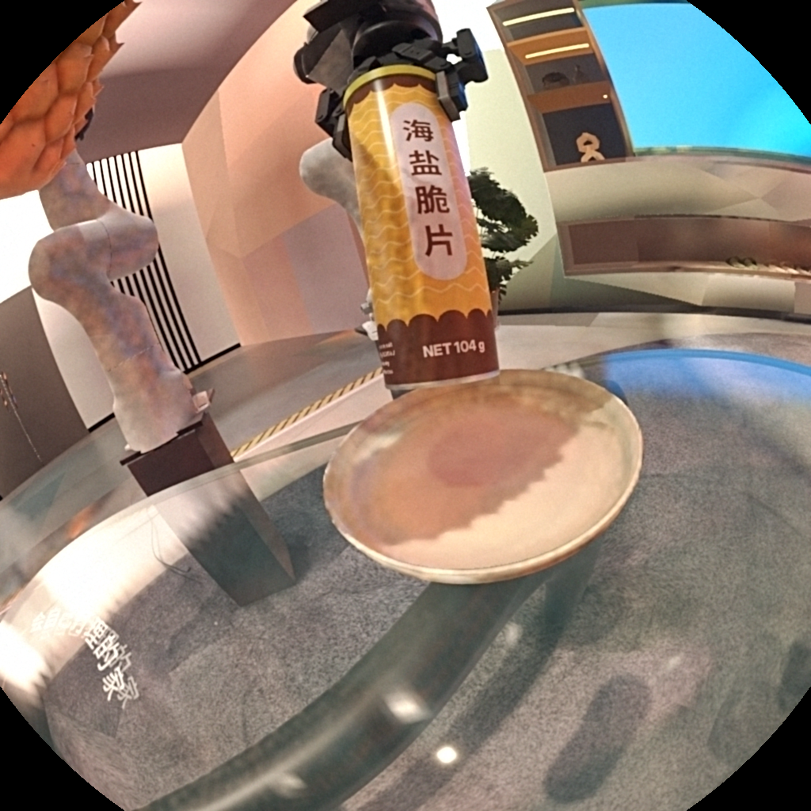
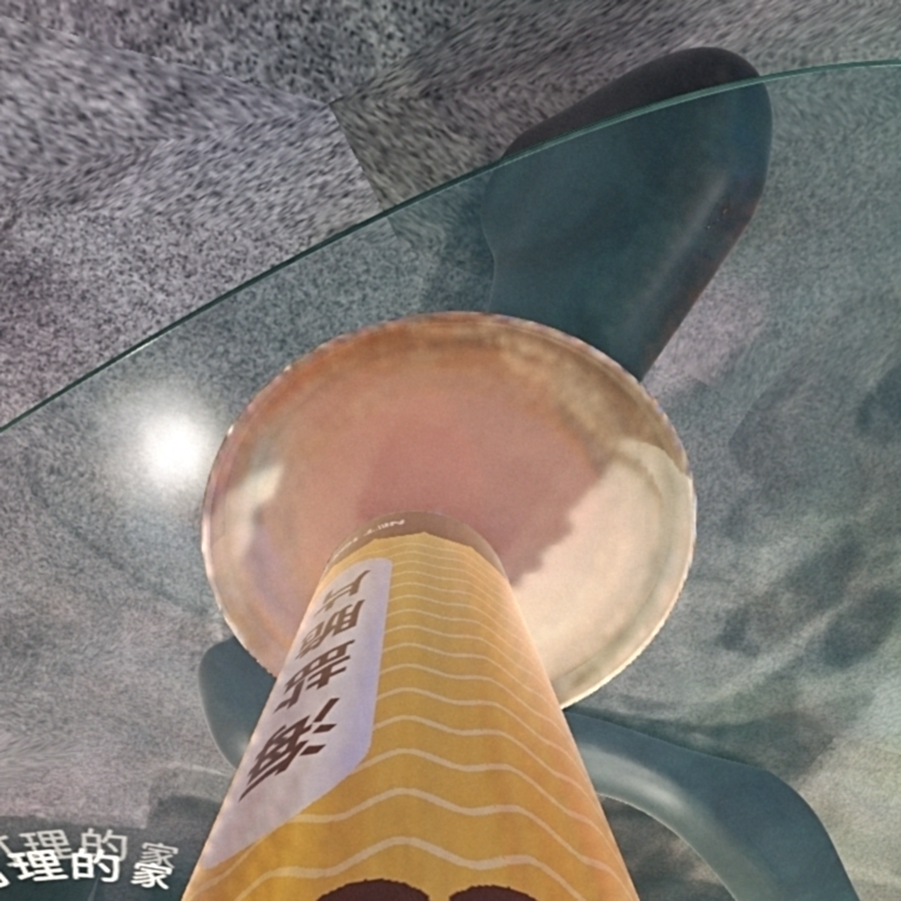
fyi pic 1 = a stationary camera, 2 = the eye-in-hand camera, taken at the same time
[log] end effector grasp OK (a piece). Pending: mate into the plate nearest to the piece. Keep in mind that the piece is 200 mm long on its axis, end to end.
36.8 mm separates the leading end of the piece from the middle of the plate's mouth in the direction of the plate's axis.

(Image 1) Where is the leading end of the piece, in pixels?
(442, 379)
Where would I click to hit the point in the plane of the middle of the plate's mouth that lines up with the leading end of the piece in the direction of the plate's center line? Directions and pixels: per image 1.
(454, 432)
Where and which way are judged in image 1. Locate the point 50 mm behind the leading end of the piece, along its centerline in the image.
(430, 294)
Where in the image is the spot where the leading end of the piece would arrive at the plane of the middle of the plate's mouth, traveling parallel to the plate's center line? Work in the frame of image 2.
(414, 546)
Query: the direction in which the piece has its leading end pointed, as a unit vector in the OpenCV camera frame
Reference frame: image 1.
[0.14, 0.98, 0.15]
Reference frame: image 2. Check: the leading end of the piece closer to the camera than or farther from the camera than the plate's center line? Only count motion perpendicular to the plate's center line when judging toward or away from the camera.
closer
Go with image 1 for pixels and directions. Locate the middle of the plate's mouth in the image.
(477, 434)
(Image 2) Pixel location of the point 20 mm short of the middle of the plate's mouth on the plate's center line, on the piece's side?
(455, 584)
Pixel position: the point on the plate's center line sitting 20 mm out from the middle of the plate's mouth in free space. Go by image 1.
(471, 406)
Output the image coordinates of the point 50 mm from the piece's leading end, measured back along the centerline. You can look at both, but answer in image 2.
(414, 664)
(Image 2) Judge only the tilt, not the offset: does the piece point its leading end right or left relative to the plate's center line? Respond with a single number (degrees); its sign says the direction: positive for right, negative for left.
-1
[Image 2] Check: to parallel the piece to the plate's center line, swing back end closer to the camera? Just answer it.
no
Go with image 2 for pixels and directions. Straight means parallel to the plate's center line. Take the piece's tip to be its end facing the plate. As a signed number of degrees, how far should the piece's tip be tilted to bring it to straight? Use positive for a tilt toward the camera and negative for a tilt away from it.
+18°
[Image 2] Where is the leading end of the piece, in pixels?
(414, 604)
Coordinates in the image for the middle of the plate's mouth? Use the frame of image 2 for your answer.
(452, 554)
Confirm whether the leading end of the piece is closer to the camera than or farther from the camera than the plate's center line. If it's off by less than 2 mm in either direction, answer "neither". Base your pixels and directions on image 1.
farther
